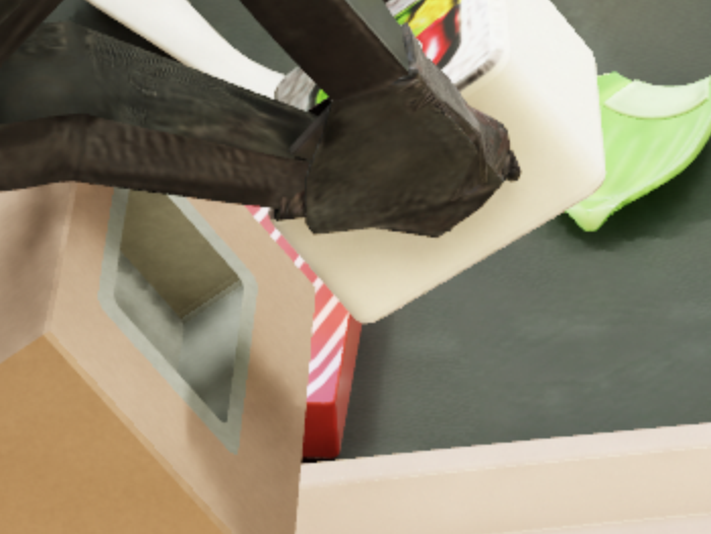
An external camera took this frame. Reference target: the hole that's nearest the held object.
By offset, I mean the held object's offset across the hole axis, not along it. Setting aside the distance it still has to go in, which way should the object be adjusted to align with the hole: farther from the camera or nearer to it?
Farther
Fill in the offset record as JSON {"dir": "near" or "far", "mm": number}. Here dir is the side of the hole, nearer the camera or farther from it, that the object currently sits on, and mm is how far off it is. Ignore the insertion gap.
{"dir": "near", "mm": 4}
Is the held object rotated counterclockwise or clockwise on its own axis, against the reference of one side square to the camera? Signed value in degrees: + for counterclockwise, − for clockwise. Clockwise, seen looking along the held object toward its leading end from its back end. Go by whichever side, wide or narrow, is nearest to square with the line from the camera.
24
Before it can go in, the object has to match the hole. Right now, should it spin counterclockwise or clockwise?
clockwise
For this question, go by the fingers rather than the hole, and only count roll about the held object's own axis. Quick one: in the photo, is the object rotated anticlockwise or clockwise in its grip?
It's rotated clockwise in its grip.
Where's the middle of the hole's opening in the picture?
(180, 290)
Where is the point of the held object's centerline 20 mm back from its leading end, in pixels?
(437, 127)
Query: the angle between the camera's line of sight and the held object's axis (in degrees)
72
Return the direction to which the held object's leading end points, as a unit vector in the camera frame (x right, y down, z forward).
[-0.79, 0.52, 0.31]
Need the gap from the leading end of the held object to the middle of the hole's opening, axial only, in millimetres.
23
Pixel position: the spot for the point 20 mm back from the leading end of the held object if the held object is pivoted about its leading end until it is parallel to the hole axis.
(436, 125)
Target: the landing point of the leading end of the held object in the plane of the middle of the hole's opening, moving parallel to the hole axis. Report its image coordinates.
(175, 300)
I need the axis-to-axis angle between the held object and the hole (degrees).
1
